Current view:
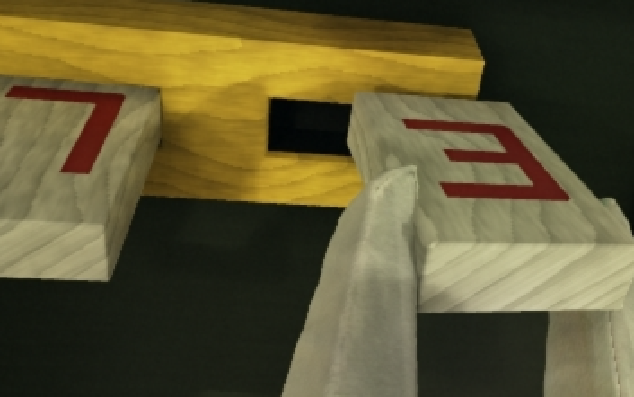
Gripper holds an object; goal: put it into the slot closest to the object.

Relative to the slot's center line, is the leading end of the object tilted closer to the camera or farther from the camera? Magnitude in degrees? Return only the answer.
4 degrees farther

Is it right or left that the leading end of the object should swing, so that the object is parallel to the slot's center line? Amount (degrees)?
9 degrees right

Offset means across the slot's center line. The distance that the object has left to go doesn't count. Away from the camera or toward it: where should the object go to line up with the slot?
Away from it

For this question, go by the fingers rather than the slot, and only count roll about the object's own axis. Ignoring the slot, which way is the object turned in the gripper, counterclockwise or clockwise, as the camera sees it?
It's turned counterclockwise in the gripper.

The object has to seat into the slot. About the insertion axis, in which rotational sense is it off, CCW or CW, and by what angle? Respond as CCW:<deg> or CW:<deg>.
CW:3

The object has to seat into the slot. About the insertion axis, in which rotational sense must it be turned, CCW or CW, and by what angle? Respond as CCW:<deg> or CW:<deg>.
CCW:3
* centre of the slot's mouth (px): (351, 133)
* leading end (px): (429, 122)
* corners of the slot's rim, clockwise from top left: (268, 97), (438, 111), (428, 166), (265, 155)
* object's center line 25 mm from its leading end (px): (466, 178)
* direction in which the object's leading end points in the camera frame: [-0.25, -0.43, 0.87]
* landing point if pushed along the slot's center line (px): (425, 108)
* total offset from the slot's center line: 17.1 mm
